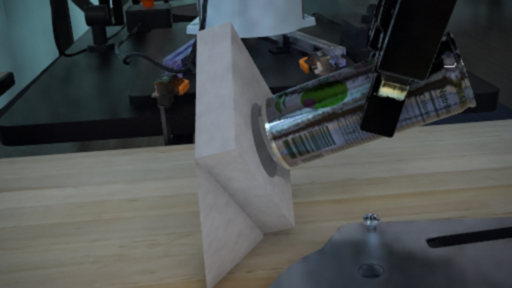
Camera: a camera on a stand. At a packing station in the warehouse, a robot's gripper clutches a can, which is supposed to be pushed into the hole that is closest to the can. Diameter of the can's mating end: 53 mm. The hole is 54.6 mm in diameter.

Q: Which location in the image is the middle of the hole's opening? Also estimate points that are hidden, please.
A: (264, 140)
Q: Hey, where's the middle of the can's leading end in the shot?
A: (271, 135)
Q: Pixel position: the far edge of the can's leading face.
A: (279, 133)
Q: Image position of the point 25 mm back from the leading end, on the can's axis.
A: (303, 124)
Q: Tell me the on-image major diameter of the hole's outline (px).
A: 77
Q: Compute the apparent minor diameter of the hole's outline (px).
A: 20
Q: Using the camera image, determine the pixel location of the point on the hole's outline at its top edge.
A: (255, 102)
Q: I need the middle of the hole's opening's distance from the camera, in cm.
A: 40.5 cm
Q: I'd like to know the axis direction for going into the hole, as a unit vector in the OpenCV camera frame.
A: [-0.94, 0.23, 0.27]
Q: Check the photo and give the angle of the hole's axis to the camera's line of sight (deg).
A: 75.3
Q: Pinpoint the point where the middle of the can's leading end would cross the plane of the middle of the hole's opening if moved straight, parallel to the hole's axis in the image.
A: (265, 137)
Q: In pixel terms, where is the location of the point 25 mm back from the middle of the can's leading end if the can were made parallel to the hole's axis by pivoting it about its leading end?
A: (305, 127)
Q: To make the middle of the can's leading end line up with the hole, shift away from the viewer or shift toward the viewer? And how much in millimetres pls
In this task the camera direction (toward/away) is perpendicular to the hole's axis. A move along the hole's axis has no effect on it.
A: Can't tell exactly from this view: somewhere between 10.0 mm toward and 3.0 mm away. I'd look again from closer, or from another side.
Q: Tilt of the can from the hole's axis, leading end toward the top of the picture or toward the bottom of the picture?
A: Down
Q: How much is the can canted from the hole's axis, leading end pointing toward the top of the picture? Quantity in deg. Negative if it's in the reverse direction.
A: -5.4
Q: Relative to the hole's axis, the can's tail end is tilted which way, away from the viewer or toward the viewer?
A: Toward
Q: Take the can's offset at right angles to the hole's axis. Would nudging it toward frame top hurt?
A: Yes
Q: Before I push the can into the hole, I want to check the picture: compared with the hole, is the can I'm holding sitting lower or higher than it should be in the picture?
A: higher
